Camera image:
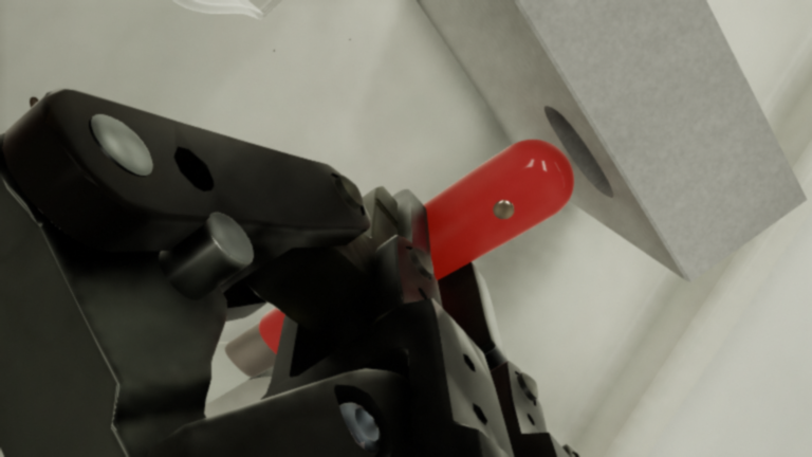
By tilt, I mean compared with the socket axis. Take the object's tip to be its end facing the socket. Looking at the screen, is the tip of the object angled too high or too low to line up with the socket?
Too low

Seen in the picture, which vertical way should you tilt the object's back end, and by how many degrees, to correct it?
Down, 5°

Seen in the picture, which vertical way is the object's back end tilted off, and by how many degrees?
Up, 5°

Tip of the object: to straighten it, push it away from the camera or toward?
Away
